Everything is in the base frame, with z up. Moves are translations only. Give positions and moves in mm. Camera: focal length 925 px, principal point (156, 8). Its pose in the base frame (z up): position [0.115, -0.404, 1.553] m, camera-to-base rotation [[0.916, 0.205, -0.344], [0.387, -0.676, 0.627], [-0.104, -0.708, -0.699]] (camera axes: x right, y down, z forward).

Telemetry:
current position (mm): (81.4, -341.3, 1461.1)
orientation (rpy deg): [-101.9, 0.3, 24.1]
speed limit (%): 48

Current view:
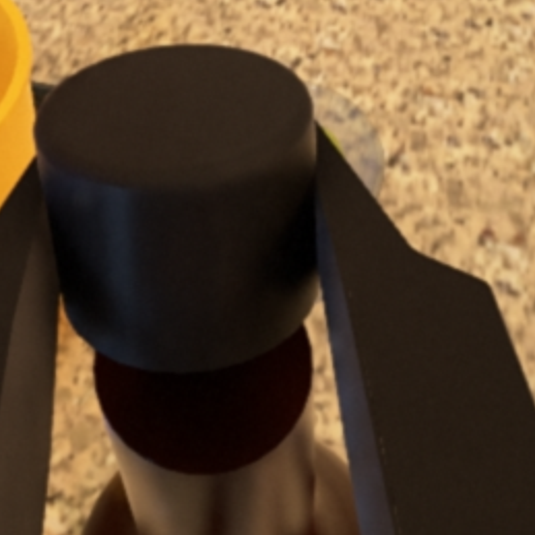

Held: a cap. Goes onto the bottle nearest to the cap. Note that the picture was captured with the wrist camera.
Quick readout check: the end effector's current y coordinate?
-341.3
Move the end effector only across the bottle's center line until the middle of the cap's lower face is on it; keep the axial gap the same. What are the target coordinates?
(83.4, -344.9, 1461.1)
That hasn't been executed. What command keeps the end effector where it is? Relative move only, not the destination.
(0.0, 0.0, 0.0)
